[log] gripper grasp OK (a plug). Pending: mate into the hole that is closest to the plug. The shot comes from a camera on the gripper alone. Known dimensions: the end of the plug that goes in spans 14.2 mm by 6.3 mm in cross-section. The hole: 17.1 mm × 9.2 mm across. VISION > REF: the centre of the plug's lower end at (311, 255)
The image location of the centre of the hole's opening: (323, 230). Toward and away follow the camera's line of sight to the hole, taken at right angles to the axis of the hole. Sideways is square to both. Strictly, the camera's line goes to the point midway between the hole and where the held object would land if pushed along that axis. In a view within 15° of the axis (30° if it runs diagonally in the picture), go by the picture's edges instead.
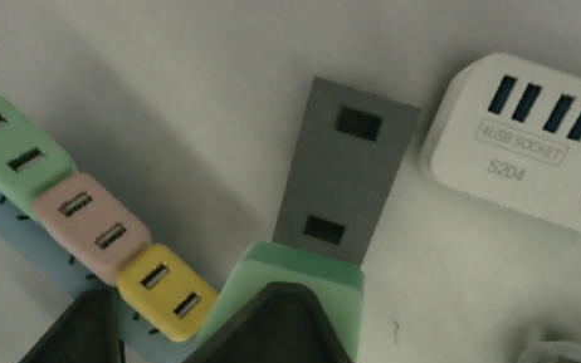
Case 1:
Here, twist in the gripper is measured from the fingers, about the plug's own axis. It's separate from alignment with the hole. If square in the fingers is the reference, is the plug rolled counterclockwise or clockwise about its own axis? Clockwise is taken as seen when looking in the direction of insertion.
counterclockwise
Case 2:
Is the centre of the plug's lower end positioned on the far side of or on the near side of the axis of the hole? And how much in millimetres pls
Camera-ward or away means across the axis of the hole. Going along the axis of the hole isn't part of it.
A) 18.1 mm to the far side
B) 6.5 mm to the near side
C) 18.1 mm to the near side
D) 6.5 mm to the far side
D
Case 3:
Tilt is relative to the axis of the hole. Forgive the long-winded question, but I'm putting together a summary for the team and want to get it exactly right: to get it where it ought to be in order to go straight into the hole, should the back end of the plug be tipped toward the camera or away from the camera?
Toward
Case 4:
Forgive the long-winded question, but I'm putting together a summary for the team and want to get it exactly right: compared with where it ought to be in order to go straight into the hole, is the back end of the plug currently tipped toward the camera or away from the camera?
Away
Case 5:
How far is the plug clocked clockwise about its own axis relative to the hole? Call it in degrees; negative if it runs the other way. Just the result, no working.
-3
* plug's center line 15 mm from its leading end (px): (303, 278)
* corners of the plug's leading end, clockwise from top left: (294, 245), (329, 254), (326, 265), (292, 256)
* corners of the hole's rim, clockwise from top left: (308, 214), (345, 226), (338, 245), (302, 233)
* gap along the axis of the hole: 18.0 mm
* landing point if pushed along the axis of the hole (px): (316, 242)
